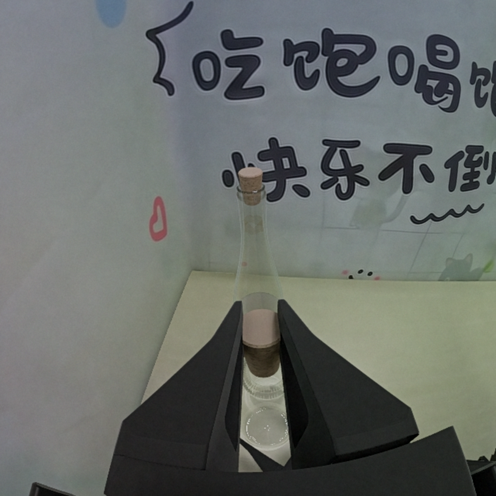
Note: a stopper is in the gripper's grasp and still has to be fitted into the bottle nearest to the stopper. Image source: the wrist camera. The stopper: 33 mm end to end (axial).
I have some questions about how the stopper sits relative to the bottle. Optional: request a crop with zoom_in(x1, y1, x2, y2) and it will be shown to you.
zoom_in(210, 310, 310, 410)
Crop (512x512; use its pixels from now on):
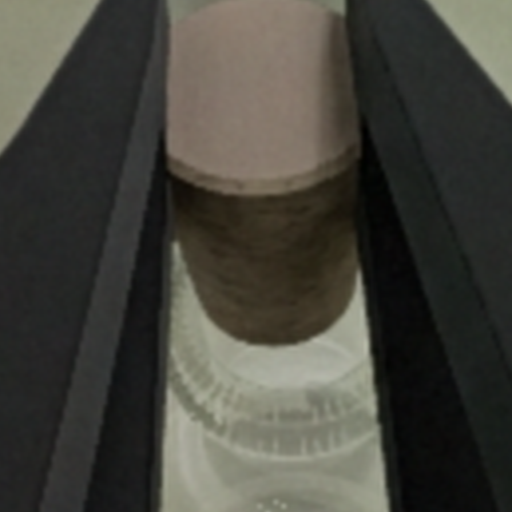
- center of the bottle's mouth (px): (291, 295)
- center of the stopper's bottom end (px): (276, 283)
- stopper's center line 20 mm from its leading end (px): (267, 173)
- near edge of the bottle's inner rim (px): (294, 391)
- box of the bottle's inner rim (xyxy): [190, 205, 394, 390]
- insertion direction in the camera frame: [0.07, 0.75, 0.66]
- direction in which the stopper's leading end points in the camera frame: [0.09, 0.85, 0.52]
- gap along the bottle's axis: 5 mm
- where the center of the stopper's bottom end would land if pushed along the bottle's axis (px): (277, 298)
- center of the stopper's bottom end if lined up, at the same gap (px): (291, 280)
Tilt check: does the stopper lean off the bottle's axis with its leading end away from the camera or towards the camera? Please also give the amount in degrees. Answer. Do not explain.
towards, 10°
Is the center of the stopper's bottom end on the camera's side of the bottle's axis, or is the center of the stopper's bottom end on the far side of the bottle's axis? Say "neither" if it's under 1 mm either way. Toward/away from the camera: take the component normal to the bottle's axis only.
neither
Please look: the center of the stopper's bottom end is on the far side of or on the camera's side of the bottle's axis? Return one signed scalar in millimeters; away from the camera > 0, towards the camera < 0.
0
